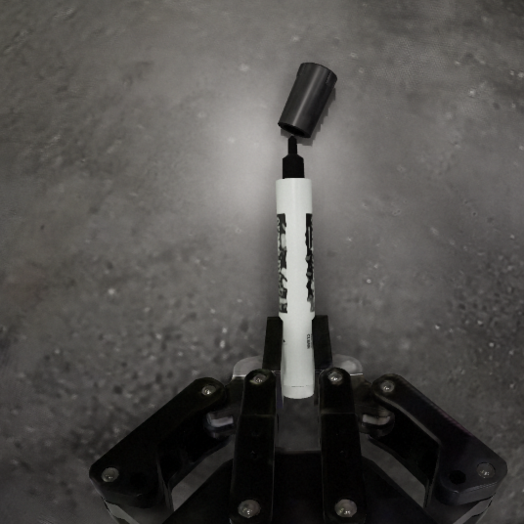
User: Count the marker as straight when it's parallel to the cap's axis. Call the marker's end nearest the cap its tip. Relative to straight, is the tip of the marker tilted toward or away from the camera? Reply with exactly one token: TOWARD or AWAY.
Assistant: AWAY
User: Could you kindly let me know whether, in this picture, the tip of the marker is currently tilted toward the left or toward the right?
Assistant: The tip is tilted toward the left.
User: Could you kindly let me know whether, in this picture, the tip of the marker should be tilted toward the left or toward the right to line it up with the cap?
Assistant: The tip should be tilted toward the right.
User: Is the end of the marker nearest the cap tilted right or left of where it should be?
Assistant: left
